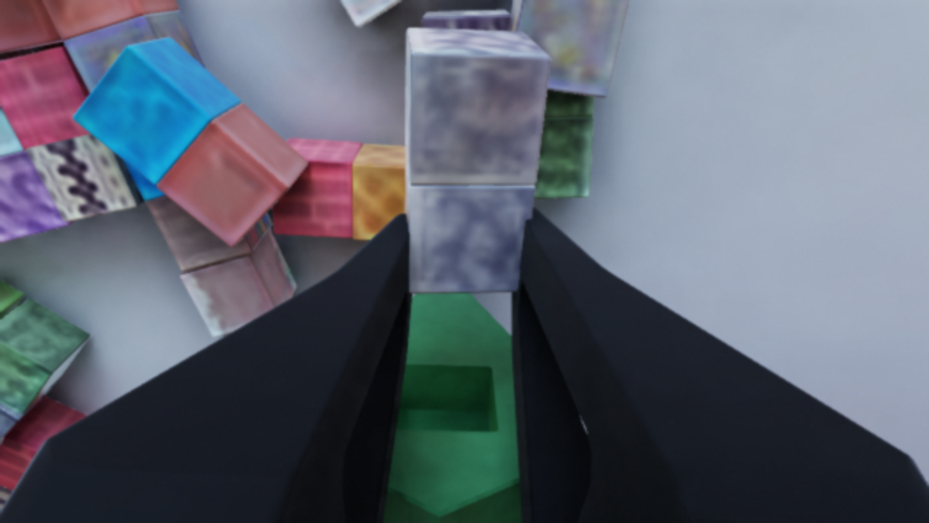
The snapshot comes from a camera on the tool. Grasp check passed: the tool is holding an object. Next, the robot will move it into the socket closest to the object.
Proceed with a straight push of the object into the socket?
No. Tilt the object's tail end 4.5° away from the viewer, pivoting on its leading end. Roll it 5.6° clockwise, as seen from its tail end. Move the object 0.002 m to the left. Then slide it straight in.
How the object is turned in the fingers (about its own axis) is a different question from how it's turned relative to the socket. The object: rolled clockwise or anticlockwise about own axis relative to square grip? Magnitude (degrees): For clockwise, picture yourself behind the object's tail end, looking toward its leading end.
anticlockwise, 6.8°
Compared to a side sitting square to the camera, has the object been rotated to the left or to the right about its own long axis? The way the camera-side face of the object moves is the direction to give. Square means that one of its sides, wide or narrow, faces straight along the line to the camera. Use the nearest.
right
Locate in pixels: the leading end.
x=460, y=265
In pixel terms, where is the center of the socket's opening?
x=442, y=395
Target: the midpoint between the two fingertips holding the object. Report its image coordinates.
x=465, y=238
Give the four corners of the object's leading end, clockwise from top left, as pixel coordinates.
x=404, y=240, x=504, y=239, x=524, y=293, x=407, y=295
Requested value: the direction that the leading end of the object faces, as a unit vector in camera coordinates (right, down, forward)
[-0.05, 0.87, 0.49]
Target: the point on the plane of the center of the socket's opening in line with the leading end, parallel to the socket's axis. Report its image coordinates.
x=453, y=397
